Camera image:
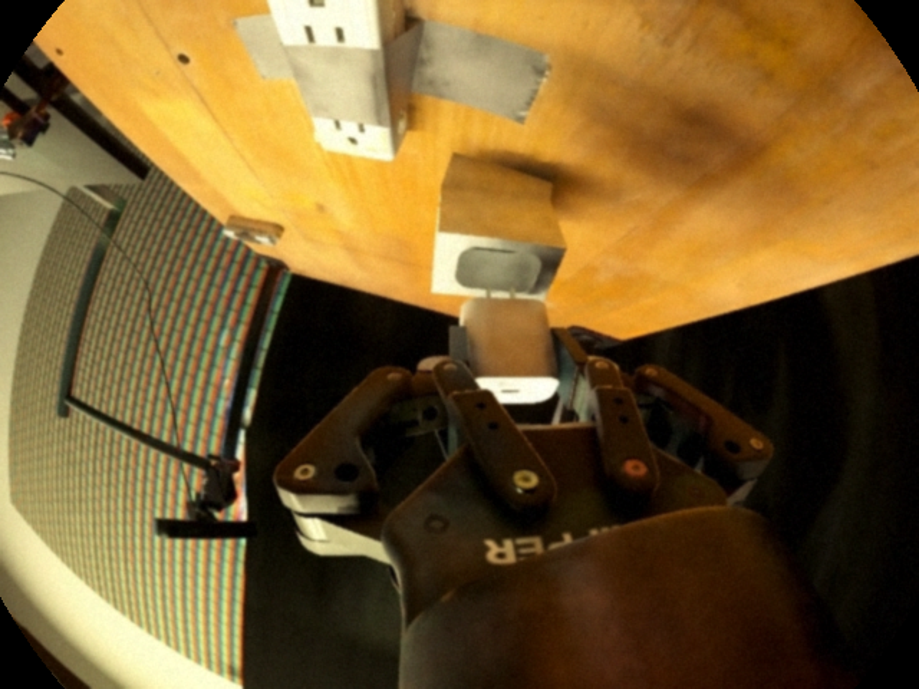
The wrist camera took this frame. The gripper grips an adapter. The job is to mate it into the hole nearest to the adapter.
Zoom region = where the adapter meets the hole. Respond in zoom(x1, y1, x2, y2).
zoom(390, 200, 610, 420)
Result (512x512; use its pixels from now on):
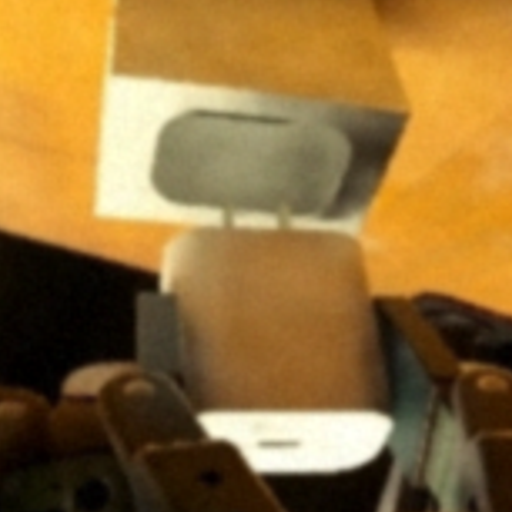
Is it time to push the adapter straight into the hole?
No. Tilt the adapter's tail end 5.2° toward the camera, pivoting on its leading end. Twist it 4.2° clockwise, as seen from its tail end. Shift the adapter 9 mm toward the camera. Then guide it straight in.
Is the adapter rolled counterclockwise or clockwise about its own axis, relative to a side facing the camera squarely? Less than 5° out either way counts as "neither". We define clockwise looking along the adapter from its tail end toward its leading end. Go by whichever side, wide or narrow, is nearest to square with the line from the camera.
clockwise
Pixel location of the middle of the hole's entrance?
[250, 166]
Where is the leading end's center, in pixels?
[254, 208]
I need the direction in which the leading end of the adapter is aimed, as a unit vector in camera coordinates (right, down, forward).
[-0.02, -0.85, 0.52]
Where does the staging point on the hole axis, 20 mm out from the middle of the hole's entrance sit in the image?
[258, 231]
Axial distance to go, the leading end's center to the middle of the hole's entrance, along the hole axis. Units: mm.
4 mm
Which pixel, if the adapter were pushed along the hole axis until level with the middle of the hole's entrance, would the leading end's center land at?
[253, 195]
